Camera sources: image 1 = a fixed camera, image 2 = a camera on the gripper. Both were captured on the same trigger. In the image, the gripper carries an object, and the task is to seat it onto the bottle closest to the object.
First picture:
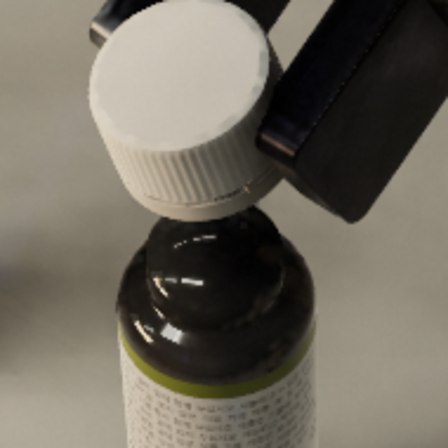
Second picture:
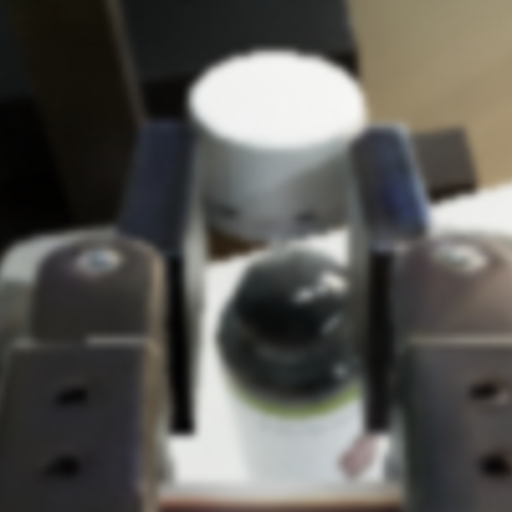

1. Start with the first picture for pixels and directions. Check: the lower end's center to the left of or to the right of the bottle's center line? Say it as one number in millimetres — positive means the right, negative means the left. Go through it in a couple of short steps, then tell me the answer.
Lower end at (209,141), bottle at (214,250)
Gap along the axis ≈ 20.9 mm
Pushed straight on, it lands at (214,253)
Its miss has a component of 0.3 px to the right
Scale that way ≈ 8.58 px/mm
Offset = 0.3 / 8.58 = 0.0 mm
=> 0.0
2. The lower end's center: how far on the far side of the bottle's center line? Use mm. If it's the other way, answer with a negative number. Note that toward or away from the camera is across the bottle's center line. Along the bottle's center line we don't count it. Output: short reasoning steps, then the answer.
The first picture: lower end at (209,141), bottle at (214,250)
The second picture: lower end at (275,189), bottle at (292,292)
Let g be the gap along the axis, d the offset away from the first picture's camera, and s the offset to the right in the first picture
s ≈ 0.0 mm
In the first picture it looks 12.2 mm out along the axis: 0.6 g + 0.8 d = 12.2
In the second picture it looks 12.9 mm out along the axis: 0.6 g - 0.61 d - 0.51 s = 12.9
Solving: g = 21.0 mm, d = -0.5 mm
=> -0.5
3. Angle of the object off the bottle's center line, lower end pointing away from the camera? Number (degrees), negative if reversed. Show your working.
Lower end at (209,141)
10 mm back along its center line: (187,91)
If it were straight, that would be at (206,84)
The difference has a component of 4.6 px nearer to the camera
At about 7.09 px/mm, that's 4.6 / 7.09 = 0.6 mm
Its top leans asin(0.6 / 10) = 3° that way, so its lower end points further from the camera
=> 3
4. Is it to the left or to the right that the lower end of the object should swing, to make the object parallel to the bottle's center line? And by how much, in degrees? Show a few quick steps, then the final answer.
Lower end at (209,141)
10 mm back along its center line: (187,91)
If it were straight, that would be at (206,84)
The difference has a component of 20.1 px to the left
At about 9.14 px/mm, that's 20.1 / 9.14 = 2.2 mm
Its top leans asin(2.2 / 10) = 13° that way, so its lower end points to the right
=> left, 13°
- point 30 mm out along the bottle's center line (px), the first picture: (206,86)
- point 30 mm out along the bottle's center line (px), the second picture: (270,141)
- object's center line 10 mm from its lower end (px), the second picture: (276,123)
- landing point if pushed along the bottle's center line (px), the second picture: (290,290)
